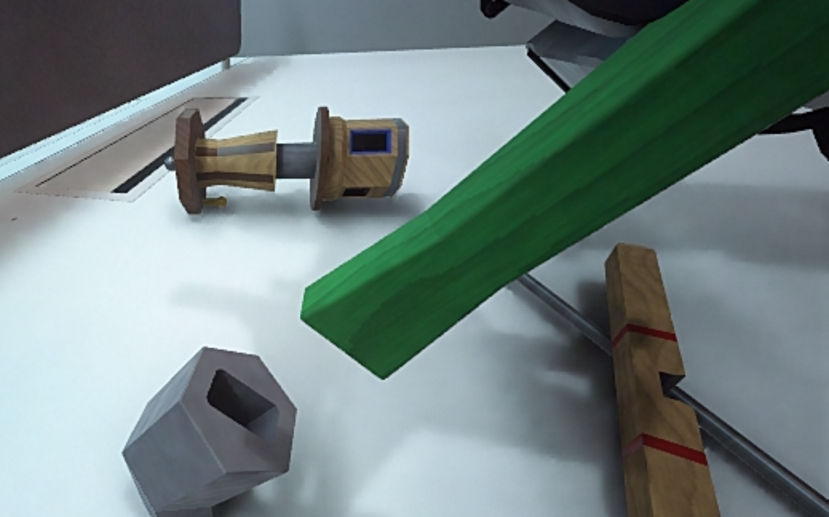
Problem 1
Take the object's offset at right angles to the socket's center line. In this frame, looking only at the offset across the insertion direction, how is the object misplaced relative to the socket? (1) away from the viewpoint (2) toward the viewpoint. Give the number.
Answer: 2
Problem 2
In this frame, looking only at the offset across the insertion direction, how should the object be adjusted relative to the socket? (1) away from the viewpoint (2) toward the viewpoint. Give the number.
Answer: 1
